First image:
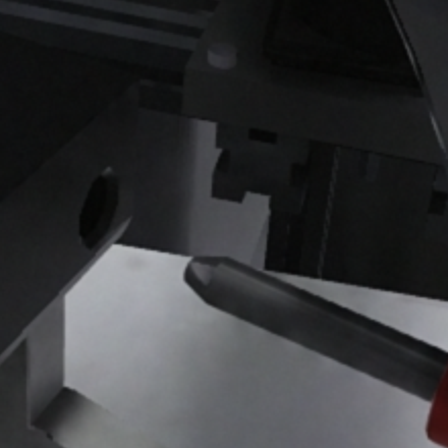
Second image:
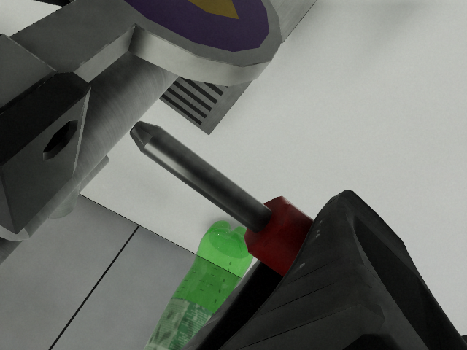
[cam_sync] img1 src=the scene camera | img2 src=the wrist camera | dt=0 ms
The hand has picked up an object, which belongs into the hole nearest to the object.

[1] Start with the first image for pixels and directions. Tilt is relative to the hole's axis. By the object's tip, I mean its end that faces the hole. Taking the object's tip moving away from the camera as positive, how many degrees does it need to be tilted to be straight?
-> -3°

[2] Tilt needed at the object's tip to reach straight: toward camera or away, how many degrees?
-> Toward, 3°

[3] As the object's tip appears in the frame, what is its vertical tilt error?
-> Tip tilted up

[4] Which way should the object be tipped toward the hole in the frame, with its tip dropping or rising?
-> dropping

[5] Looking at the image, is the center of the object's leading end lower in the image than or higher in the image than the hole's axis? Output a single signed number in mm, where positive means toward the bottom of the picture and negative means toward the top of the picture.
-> 3.2

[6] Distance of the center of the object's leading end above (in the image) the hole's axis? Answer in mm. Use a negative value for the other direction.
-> -3.2

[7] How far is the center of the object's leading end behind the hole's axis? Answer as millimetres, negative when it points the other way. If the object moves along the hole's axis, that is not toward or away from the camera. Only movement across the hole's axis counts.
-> 9.5

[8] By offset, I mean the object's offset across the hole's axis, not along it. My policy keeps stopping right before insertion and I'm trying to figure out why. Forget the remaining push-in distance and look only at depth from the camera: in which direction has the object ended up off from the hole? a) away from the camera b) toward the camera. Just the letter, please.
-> a
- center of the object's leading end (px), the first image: (189, 268)
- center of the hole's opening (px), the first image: (96, 208)
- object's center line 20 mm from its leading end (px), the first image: (339, 334)
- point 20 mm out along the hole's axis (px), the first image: (259, 263)
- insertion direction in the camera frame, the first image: [-0.94, -0.32, 0.15]
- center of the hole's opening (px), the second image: (59, 138)
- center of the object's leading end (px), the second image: (133, 126)
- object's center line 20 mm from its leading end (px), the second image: (213, 185)
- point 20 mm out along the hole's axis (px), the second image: (148, 198)
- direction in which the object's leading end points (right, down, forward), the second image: [-0.77, -0.58, -0.26]
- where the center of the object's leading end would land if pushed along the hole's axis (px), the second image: (91, 96)
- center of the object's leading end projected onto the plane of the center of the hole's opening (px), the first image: (117, 244)

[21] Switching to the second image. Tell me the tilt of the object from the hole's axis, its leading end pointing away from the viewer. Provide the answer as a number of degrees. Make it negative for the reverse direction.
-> -5

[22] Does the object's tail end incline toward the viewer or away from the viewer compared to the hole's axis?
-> away
